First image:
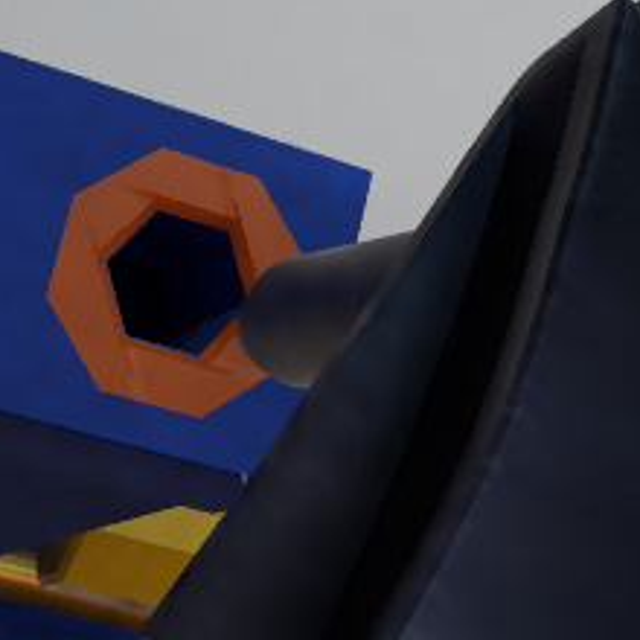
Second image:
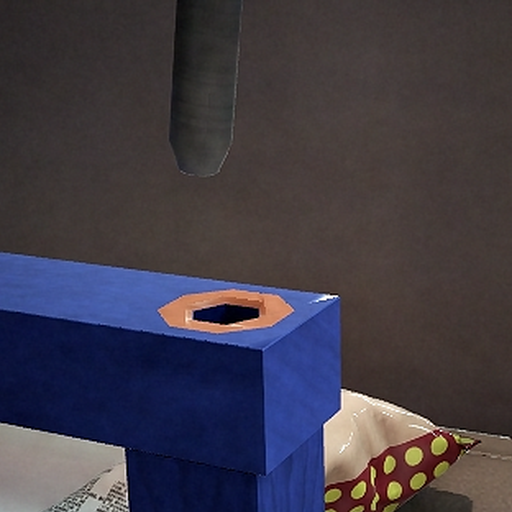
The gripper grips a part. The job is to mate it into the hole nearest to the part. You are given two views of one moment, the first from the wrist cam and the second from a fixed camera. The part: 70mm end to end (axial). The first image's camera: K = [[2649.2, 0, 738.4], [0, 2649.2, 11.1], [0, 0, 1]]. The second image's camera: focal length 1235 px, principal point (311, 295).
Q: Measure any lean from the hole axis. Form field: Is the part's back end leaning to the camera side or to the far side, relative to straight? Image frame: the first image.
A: The back end leans 5° to the far side.
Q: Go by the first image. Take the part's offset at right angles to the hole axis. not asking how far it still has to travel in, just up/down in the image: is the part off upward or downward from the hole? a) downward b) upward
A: a
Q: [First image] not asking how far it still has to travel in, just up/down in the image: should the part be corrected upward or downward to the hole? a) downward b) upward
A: b
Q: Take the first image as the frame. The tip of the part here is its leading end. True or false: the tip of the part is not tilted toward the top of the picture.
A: False
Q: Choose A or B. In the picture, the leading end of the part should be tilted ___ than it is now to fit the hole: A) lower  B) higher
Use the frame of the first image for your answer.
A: A
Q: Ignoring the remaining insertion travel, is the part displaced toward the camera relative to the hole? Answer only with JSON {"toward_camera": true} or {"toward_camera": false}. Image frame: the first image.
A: {"toward_camera": true}
